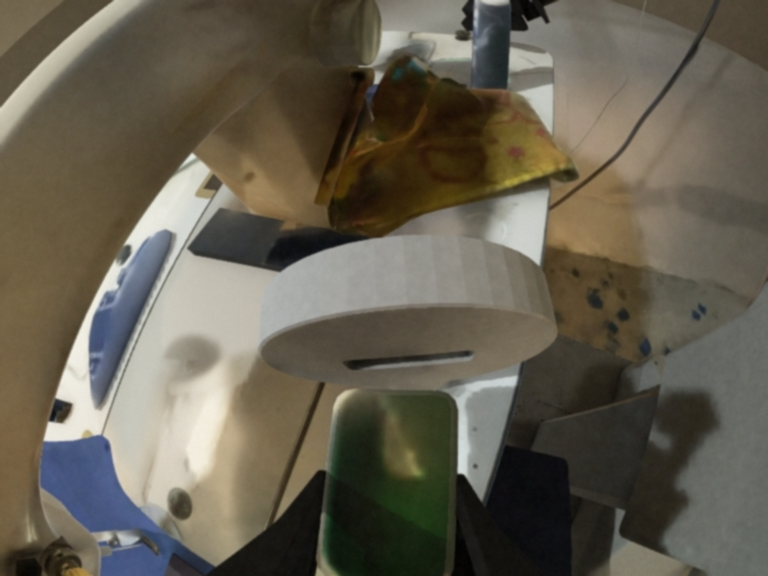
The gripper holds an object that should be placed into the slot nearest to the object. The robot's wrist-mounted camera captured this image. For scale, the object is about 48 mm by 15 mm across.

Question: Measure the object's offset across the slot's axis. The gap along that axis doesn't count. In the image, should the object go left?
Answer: No

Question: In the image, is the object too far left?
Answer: Yes

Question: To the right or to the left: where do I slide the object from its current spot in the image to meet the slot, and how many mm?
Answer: To the right, 5.4 mm

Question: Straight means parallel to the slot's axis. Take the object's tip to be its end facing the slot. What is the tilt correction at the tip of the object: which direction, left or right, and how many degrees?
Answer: Left, 6.0°

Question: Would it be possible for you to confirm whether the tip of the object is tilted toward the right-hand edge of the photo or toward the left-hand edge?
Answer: It is tilted toward the right-hand edge.

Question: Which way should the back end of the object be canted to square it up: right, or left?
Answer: It should be canted right.

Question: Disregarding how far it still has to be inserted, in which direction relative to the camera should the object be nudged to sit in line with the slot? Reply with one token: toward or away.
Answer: toward

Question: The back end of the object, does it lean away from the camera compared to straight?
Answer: No
